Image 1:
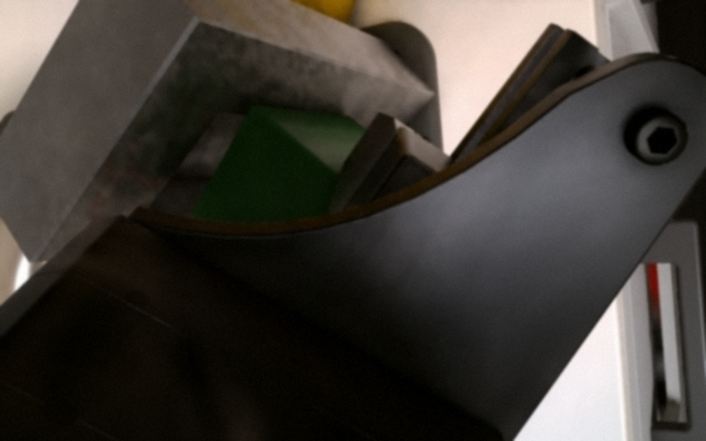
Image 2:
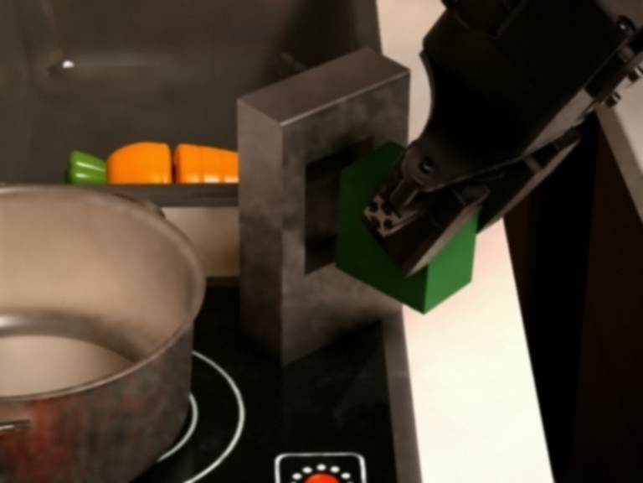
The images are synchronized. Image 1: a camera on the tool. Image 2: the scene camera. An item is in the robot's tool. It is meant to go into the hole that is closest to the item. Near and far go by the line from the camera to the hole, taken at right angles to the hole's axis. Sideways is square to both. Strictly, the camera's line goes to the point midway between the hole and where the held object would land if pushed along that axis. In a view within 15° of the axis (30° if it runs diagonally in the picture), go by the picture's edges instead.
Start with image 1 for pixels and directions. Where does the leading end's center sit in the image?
(276,160)

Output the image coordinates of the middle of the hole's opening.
(247,170)

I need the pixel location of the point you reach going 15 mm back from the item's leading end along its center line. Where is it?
(326,203)

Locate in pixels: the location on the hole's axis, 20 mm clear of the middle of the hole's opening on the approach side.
(301,239)

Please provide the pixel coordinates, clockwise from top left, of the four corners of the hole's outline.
(220,111), (337,128), (266,212), (138,221)

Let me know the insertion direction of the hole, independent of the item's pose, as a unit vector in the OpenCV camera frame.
[-0.61, -0.74, 0.29]

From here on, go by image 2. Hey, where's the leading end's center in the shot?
(362,203)

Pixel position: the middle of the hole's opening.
(338,205)

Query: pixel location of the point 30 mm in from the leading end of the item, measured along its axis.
(433,240)

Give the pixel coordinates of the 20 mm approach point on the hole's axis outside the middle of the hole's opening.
(379,230)

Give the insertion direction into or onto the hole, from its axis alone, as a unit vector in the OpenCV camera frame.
[-0.65, -0.41, 0.64]

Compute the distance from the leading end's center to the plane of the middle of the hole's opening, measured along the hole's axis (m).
0.0038 m

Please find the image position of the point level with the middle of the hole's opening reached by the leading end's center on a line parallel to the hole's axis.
(354,199)

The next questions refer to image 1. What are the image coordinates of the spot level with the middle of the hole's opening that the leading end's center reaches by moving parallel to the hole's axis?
(266,147)

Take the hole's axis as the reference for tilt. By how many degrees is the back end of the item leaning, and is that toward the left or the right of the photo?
9.3°, toward the right.

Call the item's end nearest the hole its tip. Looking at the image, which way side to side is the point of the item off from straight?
Left

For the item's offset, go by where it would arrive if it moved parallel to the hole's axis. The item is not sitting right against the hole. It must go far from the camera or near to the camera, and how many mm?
Far from the camera, by 3.0 mm.

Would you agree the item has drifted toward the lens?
Yes

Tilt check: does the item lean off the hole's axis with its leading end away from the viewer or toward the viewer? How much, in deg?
Away, 1.1 deg

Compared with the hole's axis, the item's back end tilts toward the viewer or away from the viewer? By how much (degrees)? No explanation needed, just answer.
Toward, 1.1 deg

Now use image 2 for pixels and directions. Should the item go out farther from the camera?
No

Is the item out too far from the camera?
Yes
